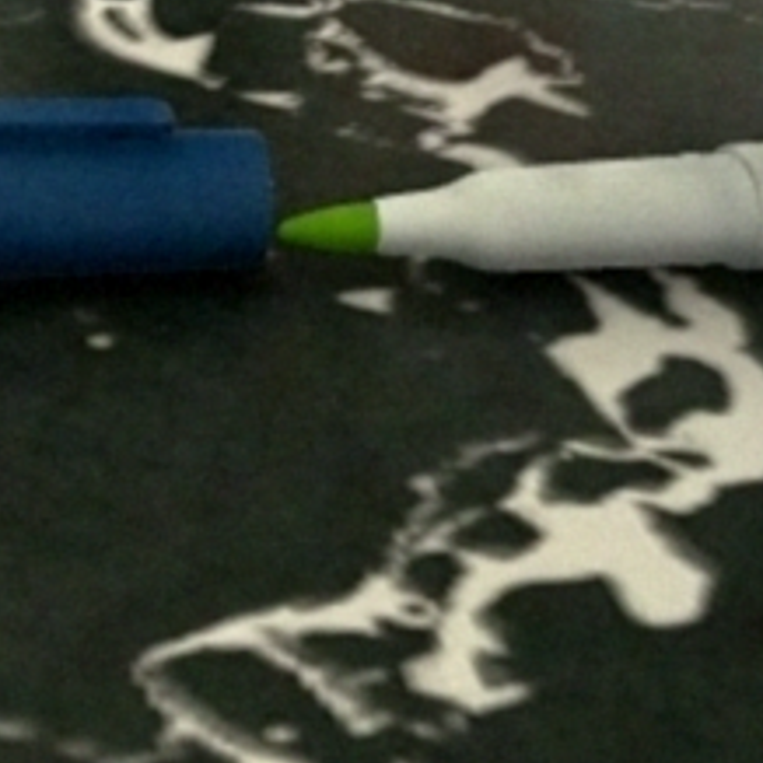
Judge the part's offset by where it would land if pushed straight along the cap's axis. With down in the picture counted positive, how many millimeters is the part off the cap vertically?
2.8 mm
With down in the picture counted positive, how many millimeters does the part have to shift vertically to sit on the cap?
-2.8 mm
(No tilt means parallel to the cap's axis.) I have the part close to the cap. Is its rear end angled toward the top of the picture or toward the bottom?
Top
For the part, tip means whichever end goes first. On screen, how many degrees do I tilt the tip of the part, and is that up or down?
2°, up
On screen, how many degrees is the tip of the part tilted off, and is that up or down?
2°, down
